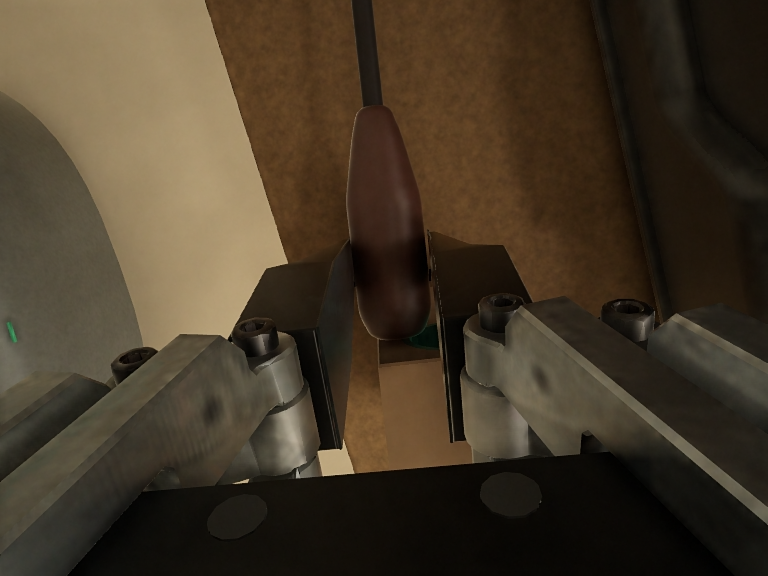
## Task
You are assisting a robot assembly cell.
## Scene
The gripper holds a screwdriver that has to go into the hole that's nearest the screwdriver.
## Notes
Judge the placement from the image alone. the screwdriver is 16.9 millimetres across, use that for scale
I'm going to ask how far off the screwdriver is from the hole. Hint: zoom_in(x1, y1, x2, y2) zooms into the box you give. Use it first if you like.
zoom_in(230, 10, 600, 380)
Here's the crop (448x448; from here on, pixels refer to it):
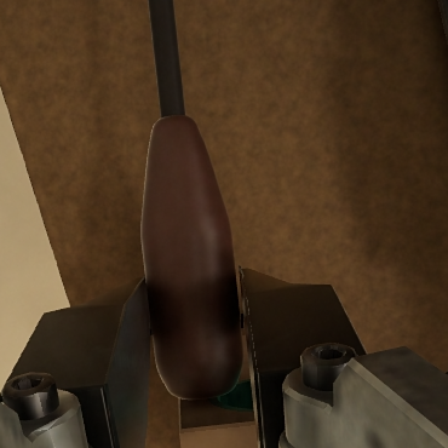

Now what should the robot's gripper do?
Swing the screwdriver's rear end 3° to the near side, pivoting on its leading end. Move the screwdriver 13 mm right. Then guide it straight in.
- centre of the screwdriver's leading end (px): (203, 394)
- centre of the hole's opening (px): (274, 392)
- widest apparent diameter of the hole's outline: 116 px
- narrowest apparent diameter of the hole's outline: 31 px
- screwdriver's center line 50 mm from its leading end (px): (174, 128)
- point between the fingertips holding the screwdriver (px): (192, 283)
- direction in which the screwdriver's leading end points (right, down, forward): [0.11, 0.99, 0.12]
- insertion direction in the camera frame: [0.11, 0.98, 0.17]
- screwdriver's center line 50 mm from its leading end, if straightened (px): (175, 126)
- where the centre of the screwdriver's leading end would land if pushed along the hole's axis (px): (203, 397)
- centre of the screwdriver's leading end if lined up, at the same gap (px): (274, 389)
